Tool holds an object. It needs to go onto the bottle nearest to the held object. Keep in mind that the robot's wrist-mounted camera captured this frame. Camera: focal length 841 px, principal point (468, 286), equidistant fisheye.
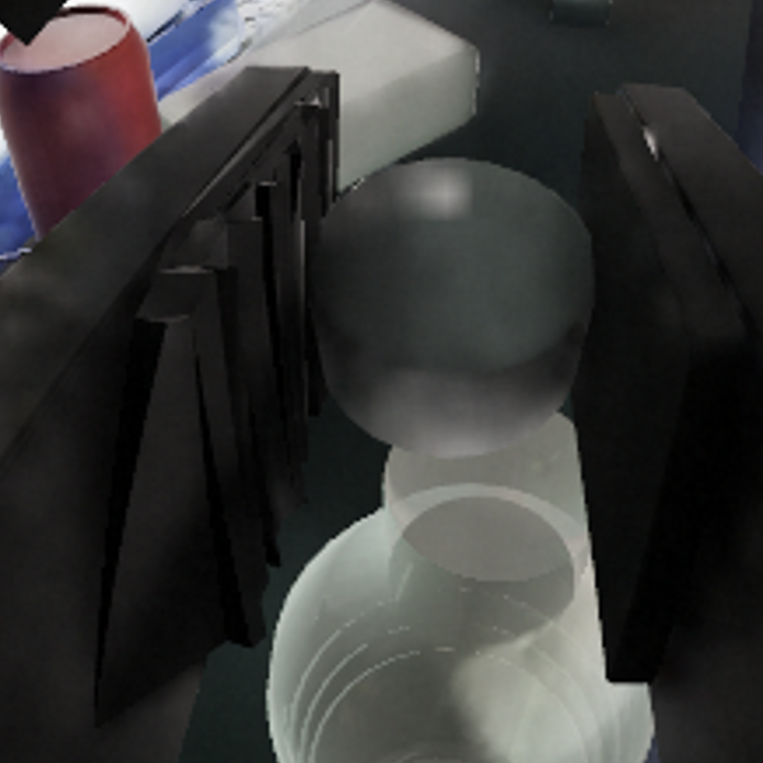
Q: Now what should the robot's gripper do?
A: Swing the object's top 7° to the far side, pivoting on its bottom. Shift the object 5.9 mm right and 9.1 mm to the near side. Then push it straight on.
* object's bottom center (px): (449, 347)
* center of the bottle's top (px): (497, 480)
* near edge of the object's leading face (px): (434, 462)
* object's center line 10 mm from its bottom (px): (451, 281)
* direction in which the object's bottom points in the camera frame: [-0.04, 0.63, 0.78]
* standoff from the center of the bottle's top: 8.6 mm
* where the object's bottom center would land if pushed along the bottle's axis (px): (445, 401)
